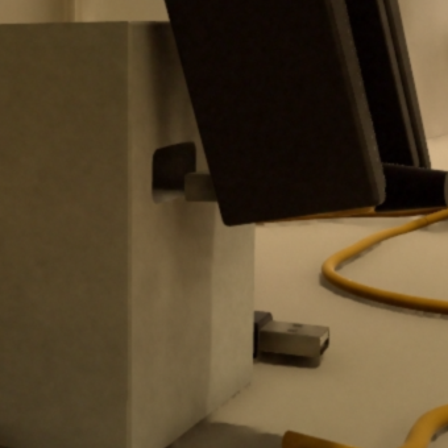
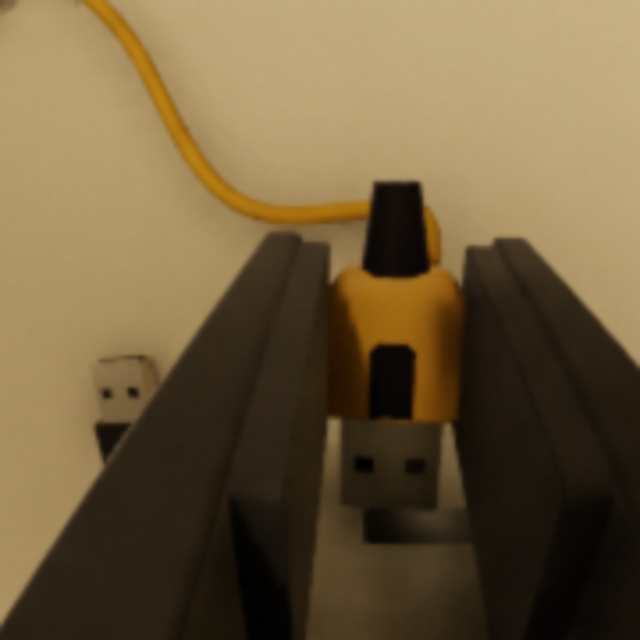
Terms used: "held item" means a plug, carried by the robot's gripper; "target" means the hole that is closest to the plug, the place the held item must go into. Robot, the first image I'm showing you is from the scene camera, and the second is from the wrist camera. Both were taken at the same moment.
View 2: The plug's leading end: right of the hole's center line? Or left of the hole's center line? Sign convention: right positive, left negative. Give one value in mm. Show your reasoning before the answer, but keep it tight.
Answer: Leading end at x=389, y=500, hole at x=431, y=525
Gap along the axis ≈ 2.2 mm
Pushed straight in, it lands at x=389, y=514
Its miss has a component of 42.5 px left
Scale that way ≈ 8.07 px/mm
Offset = 42.5 / 8.07 = 5.3 mm
Final answer: -5.3
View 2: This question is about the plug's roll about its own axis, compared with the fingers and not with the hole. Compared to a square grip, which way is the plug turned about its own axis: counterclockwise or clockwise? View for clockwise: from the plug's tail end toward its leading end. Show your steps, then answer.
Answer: Across its leading end, its midline runs from x=341, y=497 to x=437, y=502
Square in the fingers, that would run from x=341, y=499 to x=437, y=499
So it's rolled about 6° clockwise
Final answer: Clockwise
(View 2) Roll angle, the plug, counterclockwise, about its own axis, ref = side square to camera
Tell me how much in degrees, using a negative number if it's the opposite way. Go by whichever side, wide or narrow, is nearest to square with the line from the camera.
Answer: -3
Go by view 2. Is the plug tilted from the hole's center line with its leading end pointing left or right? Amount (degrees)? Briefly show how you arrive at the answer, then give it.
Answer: Leading end at x=389, y=500
30 mm back along its center line: x=395, y=263
If it were straight, that would be at x=388, y=261
The difference has a component of 8.2 px right
At about 8.93 px/mm, that's 8.2 / 8.93 = 0.9 mm
Its tail end leans asin(0.9 / 30) = 2° that way, so its leading end points left
Final answer: 2° left
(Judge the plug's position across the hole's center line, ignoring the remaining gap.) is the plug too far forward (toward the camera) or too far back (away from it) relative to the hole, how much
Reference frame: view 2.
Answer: too far back, 2.6 mm
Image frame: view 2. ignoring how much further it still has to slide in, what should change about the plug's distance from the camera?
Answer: make it closer
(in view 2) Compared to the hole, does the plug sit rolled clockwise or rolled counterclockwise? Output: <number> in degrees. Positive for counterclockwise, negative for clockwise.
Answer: -2
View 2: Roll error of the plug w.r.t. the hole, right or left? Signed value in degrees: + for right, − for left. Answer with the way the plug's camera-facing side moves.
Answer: -2
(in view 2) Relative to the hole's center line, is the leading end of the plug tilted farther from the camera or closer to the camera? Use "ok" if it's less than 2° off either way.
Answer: Farther
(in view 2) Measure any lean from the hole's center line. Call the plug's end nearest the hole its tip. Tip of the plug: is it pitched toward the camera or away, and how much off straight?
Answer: Away, 3°
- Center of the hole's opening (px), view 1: x=174, y=171
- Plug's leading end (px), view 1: x=199, y=184
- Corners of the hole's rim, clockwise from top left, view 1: x=152, y=149, x=196, y=139, x=195, y=191, x=151, y=206
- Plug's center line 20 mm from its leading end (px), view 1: x=318, y=186
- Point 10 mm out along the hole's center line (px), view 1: x=233, y=175
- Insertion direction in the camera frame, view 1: [-0.83, -0.05, 0.56]
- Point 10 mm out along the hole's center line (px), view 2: x=433, y=452
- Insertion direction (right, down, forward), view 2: [0.02, 0.99, 0.11]
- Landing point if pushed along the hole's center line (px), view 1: x=187, y=183
